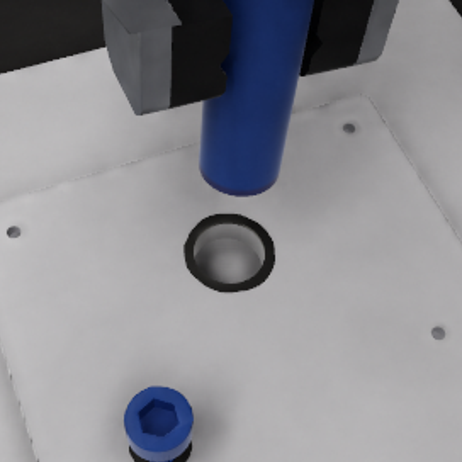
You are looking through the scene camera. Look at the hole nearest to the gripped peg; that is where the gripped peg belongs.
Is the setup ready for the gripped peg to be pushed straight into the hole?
No. Swing the gripped peg's back end 6.4° closer to the camera, pivoting on its bottom. Then push it straight in.
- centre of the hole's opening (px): (229, 251)
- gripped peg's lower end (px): (239, 167)
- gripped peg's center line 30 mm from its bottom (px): (255, 40)
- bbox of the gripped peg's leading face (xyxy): [198, 138, 279, 198]
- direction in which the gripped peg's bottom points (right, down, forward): [-0.09, 0.53, 0.84]
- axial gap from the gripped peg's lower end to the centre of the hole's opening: 33.1 mm
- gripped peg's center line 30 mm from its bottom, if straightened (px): (252, 54)
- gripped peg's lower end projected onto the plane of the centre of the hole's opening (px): (229, 251)
